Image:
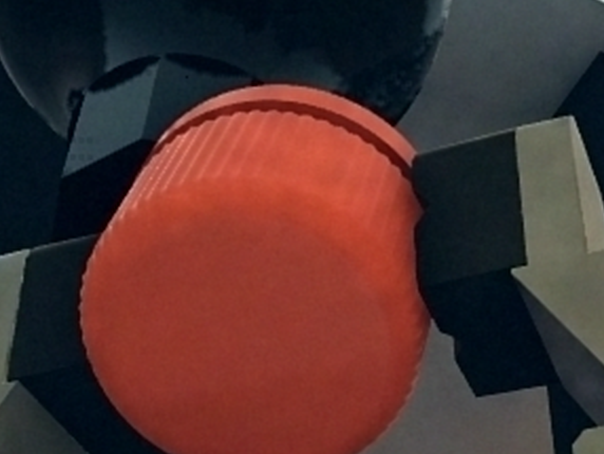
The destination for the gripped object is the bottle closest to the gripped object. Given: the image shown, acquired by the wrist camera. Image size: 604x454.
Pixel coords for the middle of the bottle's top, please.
[170, 241]

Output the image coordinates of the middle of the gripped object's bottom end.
[290, 233]

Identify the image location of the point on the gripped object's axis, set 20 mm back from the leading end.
[247, 337]

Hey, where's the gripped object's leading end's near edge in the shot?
[317, 87]

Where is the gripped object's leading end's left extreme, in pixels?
[135, 201]

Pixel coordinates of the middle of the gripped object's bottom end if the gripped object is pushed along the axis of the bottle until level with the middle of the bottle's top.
[292, 201]

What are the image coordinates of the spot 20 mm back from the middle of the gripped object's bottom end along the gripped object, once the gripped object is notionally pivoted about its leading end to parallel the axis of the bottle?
[278, 380]

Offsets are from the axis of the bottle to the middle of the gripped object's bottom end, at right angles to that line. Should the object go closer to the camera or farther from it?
Farther

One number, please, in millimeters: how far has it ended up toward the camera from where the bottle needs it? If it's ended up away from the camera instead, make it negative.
+7 mm

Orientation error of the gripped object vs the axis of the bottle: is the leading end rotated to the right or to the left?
right

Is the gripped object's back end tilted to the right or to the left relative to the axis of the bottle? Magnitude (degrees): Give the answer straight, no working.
left, 9°

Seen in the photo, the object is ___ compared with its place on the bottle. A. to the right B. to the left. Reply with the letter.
A

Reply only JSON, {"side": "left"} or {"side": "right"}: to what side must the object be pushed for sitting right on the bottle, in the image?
{"side": "left"}

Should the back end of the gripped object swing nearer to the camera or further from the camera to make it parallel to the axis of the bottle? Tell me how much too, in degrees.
further, 12°

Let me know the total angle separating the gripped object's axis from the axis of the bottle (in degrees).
15°
